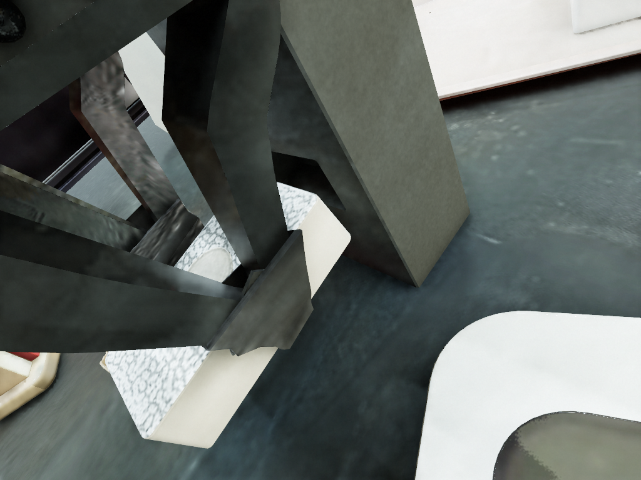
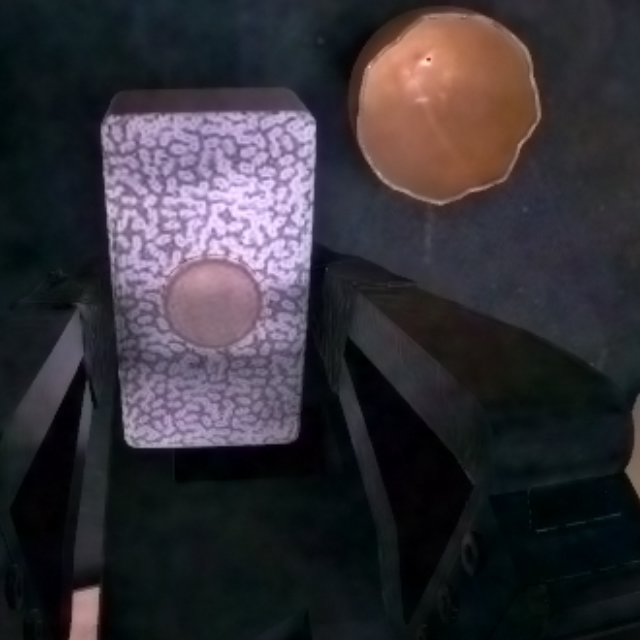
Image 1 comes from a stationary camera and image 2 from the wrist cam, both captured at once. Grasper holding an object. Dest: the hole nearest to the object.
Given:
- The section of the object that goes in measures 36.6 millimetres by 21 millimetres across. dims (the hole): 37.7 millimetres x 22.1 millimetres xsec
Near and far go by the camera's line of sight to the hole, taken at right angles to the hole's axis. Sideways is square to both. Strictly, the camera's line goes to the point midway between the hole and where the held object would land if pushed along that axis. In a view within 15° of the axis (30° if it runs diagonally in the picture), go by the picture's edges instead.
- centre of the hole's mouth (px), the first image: [294, 177]
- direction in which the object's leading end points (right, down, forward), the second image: [0.02, 0.91, 0.42]
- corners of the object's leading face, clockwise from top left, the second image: [131, 392], [284, 387], [297, 444], [127, 450]
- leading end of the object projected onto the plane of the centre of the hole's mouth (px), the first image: [314, 183]
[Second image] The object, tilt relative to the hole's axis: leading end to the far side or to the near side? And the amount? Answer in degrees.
near side, 6 degrees
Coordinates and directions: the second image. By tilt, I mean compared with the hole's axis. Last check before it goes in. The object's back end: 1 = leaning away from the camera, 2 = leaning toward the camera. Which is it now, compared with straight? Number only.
1
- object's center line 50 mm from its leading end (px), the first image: [198, 339]
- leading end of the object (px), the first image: [298, 202]
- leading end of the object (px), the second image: [210, 417]
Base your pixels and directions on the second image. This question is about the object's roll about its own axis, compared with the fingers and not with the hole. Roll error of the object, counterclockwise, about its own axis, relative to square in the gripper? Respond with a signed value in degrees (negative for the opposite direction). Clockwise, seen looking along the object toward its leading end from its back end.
0
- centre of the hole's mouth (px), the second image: [254, 442]
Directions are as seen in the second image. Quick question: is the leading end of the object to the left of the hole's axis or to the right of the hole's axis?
left
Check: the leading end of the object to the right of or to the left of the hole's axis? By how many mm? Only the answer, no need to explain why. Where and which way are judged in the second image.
left, 10 mm
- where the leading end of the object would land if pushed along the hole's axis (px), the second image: [210, 443]
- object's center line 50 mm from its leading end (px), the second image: [209, 205]
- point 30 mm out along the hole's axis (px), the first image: [235, 244]
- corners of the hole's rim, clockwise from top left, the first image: [246, 146], [316, 160], [347, 211], [278, 189]
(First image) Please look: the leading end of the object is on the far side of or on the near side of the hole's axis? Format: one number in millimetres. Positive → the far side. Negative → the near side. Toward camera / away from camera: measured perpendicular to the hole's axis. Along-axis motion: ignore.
-8
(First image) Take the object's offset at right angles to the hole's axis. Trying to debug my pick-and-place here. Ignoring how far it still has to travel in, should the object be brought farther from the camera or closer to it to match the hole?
Farther
